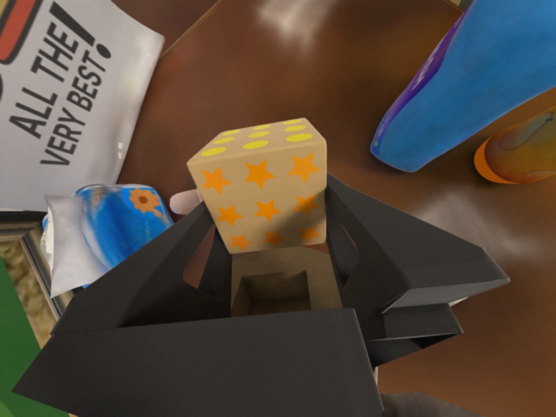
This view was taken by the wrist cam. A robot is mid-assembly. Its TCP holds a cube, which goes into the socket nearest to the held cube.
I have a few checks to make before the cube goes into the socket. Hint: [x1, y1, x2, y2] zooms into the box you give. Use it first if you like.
[110, 87, 440, 417]
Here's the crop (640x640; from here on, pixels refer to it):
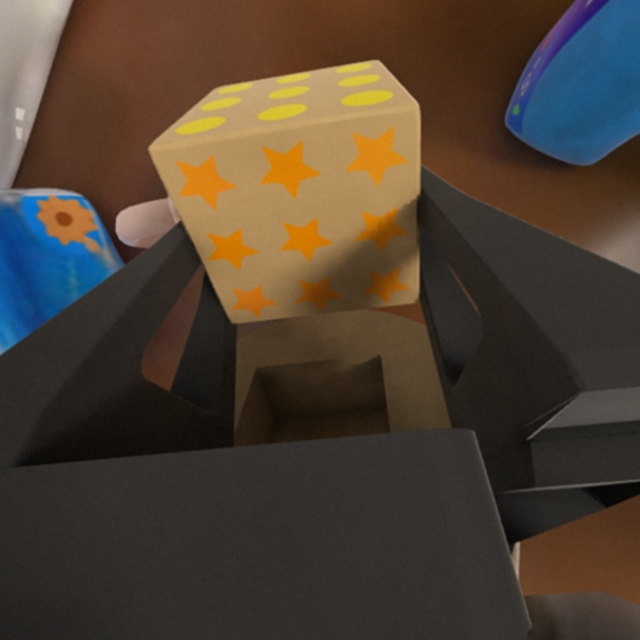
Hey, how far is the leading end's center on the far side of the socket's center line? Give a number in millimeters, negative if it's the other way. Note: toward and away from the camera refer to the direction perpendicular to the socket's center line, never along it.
14.9
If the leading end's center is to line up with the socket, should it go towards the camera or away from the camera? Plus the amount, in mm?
Towards, 14.9 mm
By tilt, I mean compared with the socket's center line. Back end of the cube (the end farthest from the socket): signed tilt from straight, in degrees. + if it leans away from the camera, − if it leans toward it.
-13°
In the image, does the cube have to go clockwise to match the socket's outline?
Yes.
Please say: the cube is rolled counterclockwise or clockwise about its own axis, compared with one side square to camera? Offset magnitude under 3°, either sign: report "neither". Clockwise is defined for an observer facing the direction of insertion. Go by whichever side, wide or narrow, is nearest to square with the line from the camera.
Clockwise
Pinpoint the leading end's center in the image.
(322, 256)
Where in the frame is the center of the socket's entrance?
(310, 417)
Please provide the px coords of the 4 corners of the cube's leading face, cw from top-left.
(258, 223), (388, 205), (420, 305), (230, 326)
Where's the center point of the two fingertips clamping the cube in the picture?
(310, 187)
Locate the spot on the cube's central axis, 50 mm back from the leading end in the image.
(292, 110)
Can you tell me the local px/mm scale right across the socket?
2.8
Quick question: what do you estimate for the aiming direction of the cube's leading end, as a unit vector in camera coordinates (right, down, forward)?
[0.15, 0.80, 0.57]
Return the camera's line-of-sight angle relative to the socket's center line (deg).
41°
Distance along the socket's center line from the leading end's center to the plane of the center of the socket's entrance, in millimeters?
54.3 mm
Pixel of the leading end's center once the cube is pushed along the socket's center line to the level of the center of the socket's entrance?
(348, 373)
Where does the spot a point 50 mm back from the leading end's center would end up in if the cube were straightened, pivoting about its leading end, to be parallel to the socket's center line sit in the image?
(289, 105)
